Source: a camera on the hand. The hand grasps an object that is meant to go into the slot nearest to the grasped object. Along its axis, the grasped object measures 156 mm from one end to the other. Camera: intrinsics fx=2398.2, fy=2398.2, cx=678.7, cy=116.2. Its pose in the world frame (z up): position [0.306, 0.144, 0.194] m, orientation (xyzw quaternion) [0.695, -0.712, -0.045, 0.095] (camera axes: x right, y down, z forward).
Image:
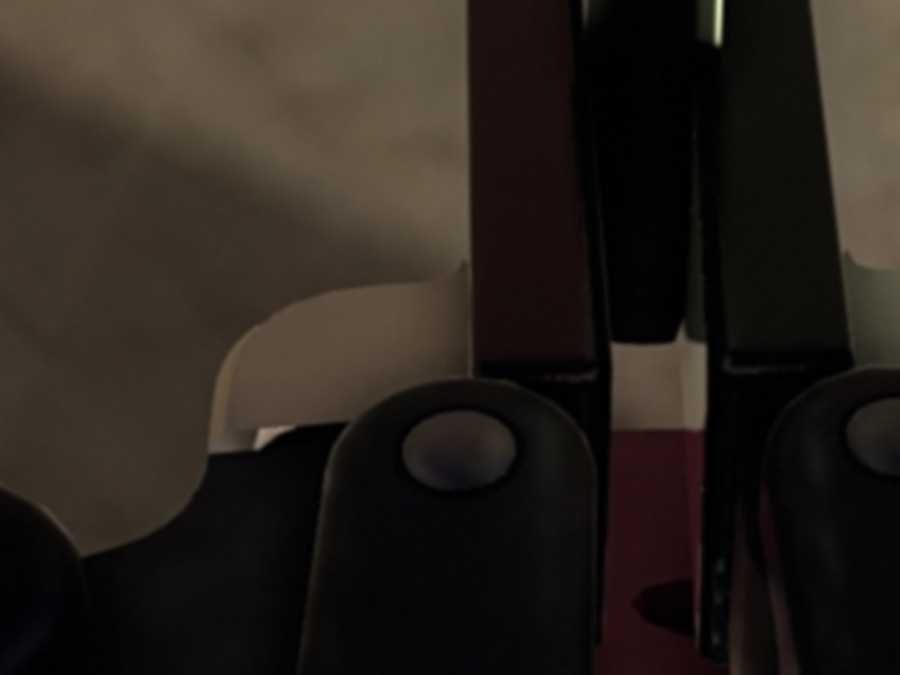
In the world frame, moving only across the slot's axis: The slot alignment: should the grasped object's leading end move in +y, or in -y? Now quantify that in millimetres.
6.1 mm -y

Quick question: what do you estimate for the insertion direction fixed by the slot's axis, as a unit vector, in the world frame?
[-0.95, 0.04, -0.30]

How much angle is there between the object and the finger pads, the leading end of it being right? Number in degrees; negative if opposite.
-1

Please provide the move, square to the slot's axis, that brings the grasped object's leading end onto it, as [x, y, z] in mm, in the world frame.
[-1.1, -6.1, 2.7]

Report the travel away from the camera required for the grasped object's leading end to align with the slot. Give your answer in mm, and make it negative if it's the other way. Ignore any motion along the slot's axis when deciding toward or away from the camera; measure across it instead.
-2.2

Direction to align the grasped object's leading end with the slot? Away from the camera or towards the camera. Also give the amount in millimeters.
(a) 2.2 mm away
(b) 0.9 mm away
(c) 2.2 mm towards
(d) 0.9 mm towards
c

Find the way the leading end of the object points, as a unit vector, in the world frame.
[-0.91, 0.03, -0.40]

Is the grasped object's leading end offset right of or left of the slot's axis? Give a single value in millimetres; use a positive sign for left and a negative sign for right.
6.4

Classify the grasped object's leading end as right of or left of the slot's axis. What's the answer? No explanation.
left

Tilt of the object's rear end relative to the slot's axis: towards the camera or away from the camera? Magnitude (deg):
6° towards

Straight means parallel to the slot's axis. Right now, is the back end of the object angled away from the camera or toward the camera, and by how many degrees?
Toward the camera, 6 degrees

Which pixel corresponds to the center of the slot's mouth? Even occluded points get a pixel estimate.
[729, 610]

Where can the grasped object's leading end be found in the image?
[638, 339]

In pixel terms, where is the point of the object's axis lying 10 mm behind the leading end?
[645, 203]

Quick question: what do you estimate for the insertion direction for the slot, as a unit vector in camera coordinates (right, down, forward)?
[-0.05, 0.88, 0.48]

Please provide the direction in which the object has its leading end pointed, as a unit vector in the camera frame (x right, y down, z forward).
[-0.05, 0.82, 0.57]

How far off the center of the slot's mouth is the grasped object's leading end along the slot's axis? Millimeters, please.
18.1 mm

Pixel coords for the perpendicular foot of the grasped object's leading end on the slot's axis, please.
[746, 368]

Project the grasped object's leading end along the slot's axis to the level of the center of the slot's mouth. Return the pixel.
[627, 580]
